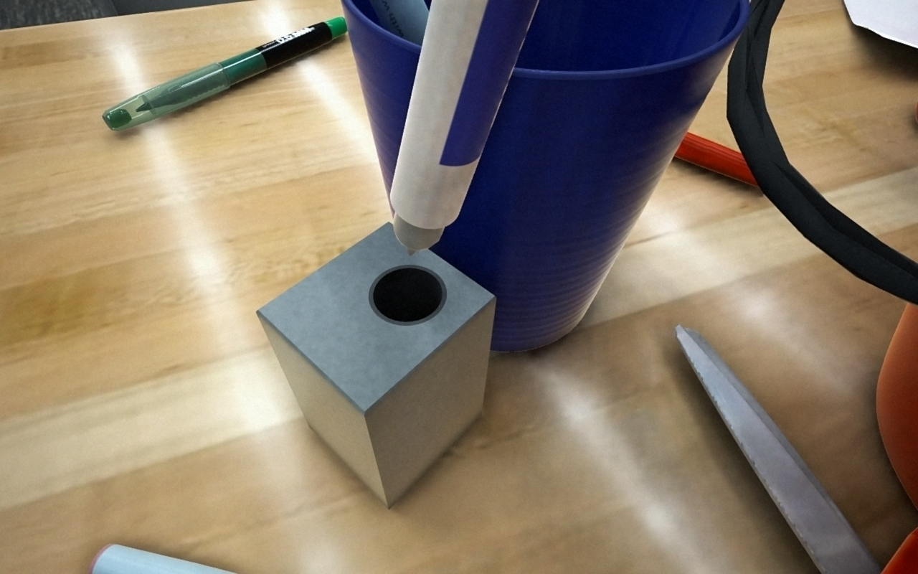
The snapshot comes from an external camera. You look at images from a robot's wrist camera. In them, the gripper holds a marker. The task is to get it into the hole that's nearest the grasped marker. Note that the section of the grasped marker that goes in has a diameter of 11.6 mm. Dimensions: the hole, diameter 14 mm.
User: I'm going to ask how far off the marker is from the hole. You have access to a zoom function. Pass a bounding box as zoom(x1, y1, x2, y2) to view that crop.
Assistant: zoom(180, 10, 570, 400)
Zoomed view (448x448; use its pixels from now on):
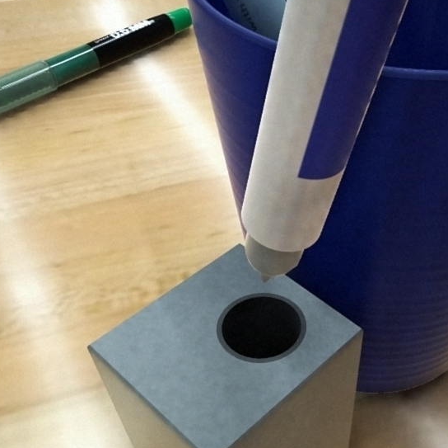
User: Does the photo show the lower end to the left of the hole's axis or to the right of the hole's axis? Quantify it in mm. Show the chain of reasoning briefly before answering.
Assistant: Lower end at (264, 280), hole at (261, 326)
Gap along the axis ≈ 11.2 mm
Pushed straight in, it lands at (267, 324)
Its miss has a component of 5.8 px to the right
Scale that way ≈ 5.69 px/mm
Offset = 5.8 / 5.69 = 1.0 mm
Answer: right, 1.0 mm
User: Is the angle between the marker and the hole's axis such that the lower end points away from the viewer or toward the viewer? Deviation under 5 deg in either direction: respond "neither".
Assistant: away
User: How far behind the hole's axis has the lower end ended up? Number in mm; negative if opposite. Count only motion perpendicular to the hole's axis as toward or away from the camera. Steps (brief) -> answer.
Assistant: Lower end at (264, 280), hole at (261, 326)
Gap along the axis ≈ 11.2 mm
Pushed straight in, it lands at (267, 324)
Its miss has a component of 1.8 px away from the viewer
Scale that way ≈ 4.41 px/mm
Offset = 1.8 / 4.41 = 0.4 mm
Answer: 0.4
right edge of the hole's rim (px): (301, 323)
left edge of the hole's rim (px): (221, 329)
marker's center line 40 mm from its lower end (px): (327, 64)
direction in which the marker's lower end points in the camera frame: [-0.25, 0.53, 0.81]
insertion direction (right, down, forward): [-0.02, 0.64, 0.77]
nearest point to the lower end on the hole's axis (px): (258, 282)
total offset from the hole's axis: 1.1 mm
